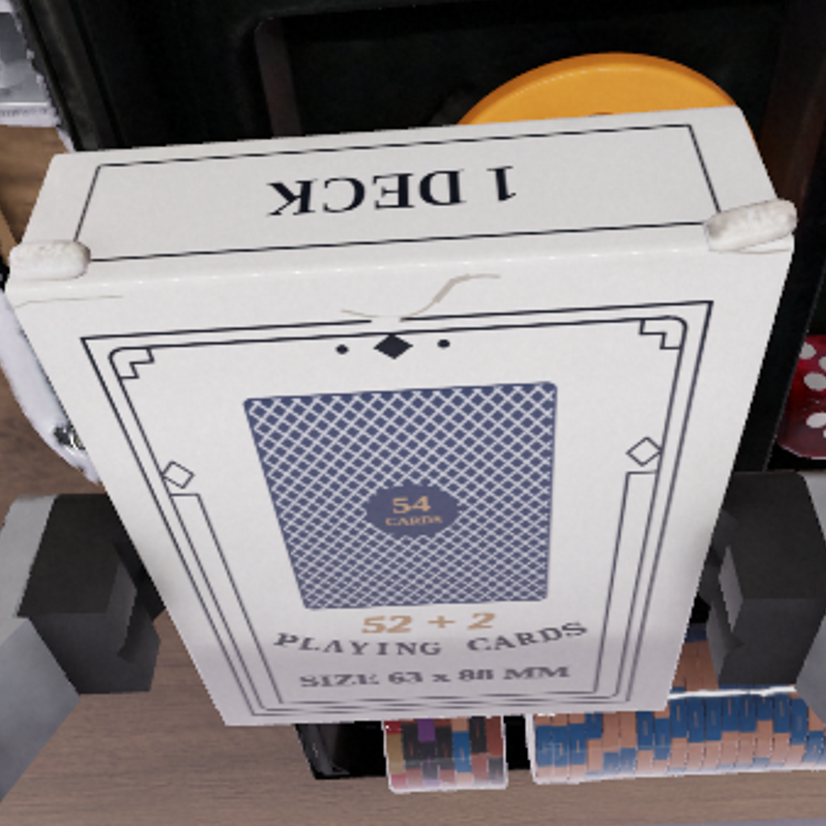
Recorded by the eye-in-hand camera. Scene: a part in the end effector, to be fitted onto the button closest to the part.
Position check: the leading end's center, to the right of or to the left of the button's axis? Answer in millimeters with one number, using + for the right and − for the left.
-27
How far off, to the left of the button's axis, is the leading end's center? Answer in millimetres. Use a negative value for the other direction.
27
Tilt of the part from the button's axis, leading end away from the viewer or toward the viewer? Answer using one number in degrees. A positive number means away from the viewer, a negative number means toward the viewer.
-1
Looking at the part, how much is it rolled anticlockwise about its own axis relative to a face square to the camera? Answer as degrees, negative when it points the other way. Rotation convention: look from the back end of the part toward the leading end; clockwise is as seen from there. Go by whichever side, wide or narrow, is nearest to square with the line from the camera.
3
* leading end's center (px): (419, 425)
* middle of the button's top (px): (592, 214)
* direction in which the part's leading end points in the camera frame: [0.00, -0.74, 0.68]
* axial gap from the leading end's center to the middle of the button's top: 37 mm
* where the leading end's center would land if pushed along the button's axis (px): (411, 234)
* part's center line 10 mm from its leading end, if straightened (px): (422, 491)
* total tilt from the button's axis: 1°
